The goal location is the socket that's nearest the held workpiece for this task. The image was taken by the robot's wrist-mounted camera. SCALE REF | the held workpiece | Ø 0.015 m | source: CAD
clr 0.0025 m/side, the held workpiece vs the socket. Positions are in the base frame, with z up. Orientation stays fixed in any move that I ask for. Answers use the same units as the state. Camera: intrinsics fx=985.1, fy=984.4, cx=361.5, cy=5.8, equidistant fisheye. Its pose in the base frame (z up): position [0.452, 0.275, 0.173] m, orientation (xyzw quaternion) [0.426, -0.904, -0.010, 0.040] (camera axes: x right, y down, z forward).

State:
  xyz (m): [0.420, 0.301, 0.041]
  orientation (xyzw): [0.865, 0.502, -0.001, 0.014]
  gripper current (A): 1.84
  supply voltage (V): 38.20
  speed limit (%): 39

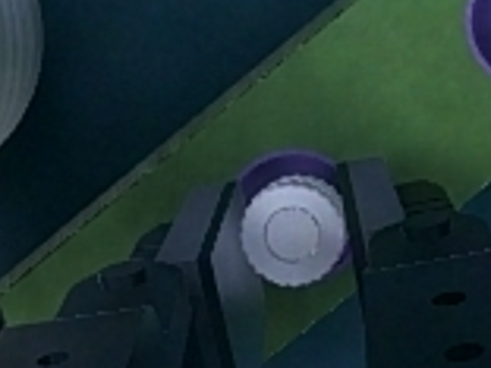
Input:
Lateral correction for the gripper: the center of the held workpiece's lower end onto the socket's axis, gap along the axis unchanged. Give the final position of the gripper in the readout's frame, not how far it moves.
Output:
[0.421, 0.301, 0.041]

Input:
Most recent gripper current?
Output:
1.84 A

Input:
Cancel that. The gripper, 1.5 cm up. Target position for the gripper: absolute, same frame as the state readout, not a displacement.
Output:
[0.420, 0.301, 0.056]
